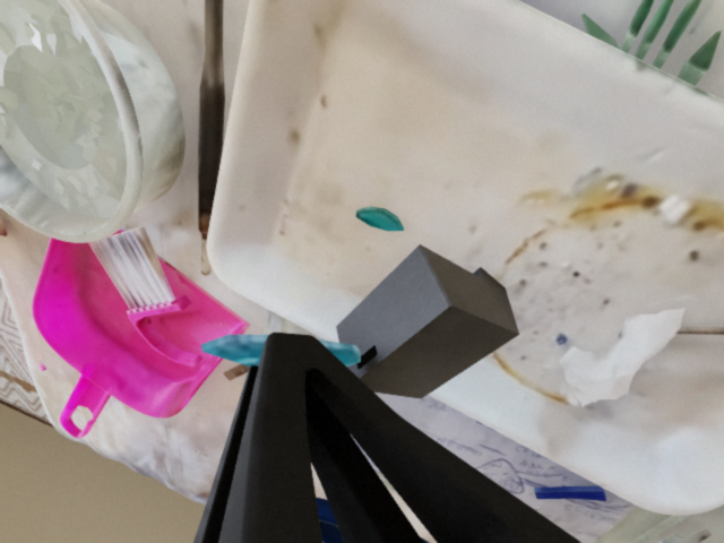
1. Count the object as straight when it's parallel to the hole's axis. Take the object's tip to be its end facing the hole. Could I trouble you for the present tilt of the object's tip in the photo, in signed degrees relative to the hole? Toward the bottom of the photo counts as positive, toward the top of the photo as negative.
-6°
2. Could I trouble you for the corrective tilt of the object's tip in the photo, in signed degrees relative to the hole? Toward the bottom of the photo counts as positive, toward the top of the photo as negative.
+6°
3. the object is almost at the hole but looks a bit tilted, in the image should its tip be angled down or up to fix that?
its tip should be angled down.
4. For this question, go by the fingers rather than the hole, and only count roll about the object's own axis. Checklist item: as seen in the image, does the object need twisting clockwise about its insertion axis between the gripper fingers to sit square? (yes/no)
Yes
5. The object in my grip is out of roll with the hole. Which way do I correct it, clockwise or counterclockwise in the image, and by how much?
Clockwise, by 21°.
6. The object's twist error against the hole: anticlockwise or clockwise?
The twist error is anticlockwise.
